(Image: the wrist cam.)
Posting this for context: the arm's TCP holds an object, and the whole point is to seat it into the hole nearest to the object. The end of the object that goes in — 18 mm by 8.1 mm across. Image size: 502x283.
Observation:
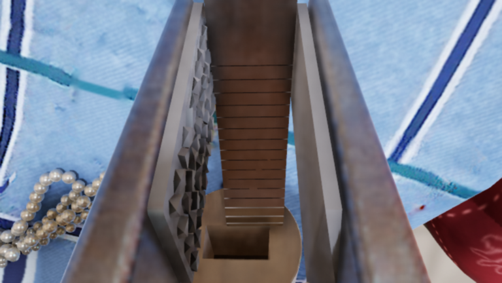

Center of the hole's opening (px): (237, 241)
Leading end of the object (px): (254, 222)
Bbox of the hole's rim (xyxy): [202, 225, 270, 259]
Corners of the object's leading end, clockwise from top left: (228, 217), (281, 217), (282, 228), (227, 228)
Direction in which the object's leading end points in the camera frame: [0.02, 0.78, 0.63]
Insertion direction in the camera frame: [0.02, 0.61, 0.79]
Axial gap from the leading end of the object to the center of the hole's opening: 0.1 mm
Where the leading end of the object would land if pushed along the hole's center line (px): (254, 222)
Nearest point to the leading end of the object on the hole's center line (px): (237, 241)
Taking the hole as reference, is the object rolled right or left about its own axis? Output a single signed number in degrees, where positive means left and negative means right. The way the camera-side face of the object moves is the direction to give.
-1
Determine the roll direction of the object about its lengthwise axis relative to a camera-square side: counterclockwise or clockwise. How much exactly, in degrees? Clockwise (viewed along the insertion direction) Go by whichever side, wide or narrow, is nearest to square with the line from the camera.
Clockwise, 1°
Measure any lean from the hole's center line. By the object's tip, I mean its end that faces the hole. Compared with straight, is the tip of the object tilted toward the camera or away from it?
The tip is tilted 13° toward the camera.
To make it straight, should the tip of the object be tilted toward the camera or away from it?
The tip should be tilted 13° away from the camera.
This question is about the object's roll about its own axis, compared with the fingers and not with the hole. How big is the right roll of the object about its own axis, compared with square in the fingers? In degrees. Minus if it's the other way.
1
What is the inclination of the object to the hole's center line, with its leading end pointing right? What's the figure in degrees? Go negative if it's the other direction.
-1
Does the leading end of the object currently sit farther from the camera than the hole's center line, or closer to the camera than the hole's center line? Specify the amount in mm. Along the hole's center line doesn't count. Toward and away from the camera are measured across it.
Farther, 6.0 mm
